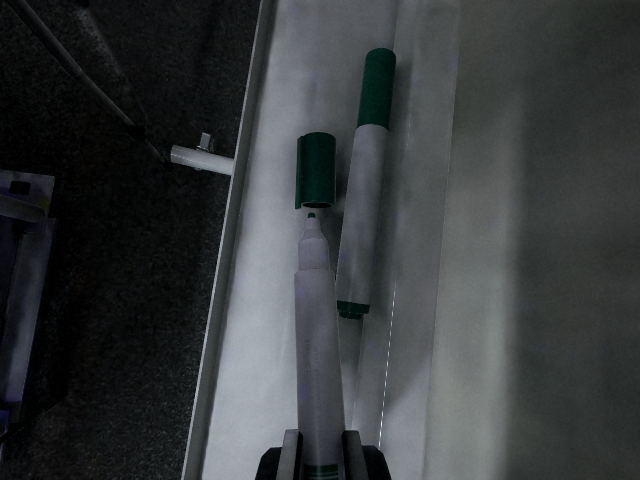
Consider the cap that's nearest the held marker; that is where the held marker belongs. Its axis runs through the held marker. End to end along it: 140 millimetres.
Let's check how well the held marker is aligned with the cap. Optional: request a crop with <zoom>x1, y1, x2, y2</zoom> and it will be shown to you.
<zoom>260, 180, 360, 280</zoom>
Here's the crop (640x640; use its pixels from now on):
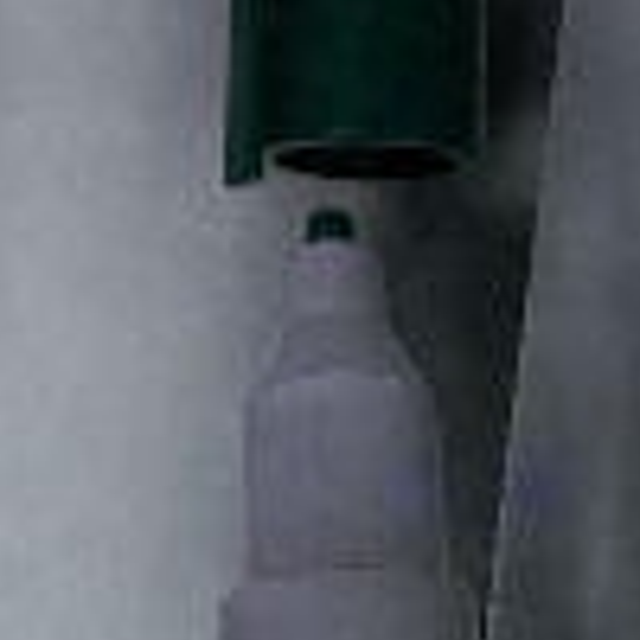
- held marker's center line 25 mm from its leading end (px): (343,534)
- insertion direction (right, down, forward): [0.03, -1.00, 0.08]
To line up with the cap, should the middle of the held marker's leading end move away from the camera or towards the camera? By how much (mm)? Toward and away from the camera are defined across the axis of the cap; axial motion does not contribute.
Can't tell exactly from this view: probably between 1.0 mm away and 12.0 mm away. I'd look again from closer, or from another side.
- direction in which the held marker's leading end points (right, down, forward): [-0.05, -0.91, 0.40]
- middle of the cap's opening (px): (366,162)
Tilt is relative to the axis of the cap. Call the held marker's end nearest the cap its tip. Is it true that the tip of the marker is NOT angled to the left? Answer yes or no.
no
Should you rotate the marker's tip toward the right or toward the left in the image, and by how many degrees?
Toward the right, 4.2°
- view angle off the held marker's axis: 61.3°
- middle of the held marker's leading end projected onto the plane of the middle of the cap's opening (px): (330,149)
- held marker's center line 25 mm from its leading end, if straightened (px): (317,553)
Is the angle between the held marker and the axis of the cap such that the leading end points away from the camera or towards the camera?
away
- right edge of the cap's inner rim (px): (458,165)
